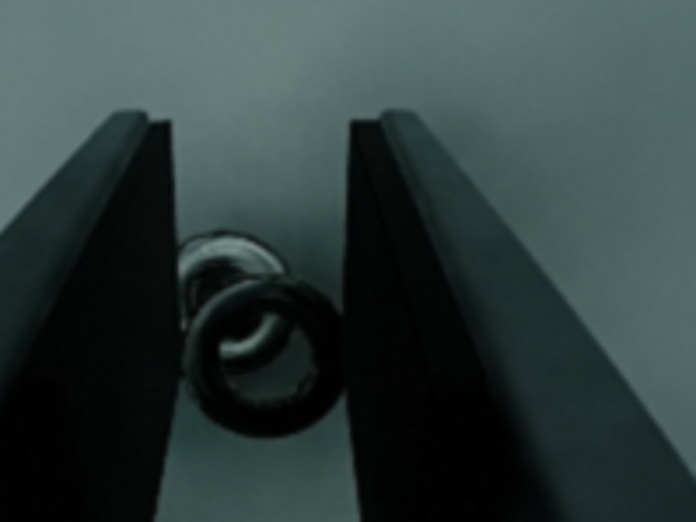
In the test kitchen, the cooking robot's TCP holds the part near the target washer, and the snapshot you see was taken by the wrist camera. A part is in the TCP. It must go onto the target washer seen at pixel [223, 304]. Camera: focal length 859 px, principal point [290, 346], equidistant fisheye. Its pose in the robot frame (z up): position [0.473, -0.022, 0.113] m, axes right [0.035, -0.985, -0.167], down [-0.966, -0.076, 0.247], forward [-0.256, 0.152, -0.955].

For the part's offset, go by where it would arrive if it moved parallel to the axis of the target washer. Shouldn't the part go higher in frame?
Yes
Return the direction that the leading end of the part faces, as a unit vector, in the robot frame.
[0.00, 0.18, -0.98]
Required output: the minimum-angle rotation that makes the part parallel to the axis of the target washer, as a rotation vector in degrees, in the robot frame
[-10, 0, 0]
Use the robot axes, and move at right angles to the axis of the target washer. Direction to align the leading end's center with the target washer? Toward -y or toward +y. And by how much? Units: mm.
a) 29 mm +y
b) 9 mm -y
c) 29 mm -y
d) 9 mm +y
d
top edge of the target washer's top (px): [222, 230]
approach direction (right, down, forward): [0.17, -0.25, 0.95]
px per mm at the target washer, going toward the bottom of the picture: 7.4
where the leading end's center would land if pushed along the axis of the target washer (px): [286, 326]
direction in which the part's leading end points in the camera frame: [-0.01, -0.25, 0.97]
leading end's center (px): [265, 354]
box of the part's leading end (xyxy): [181, 270, 349, 434]
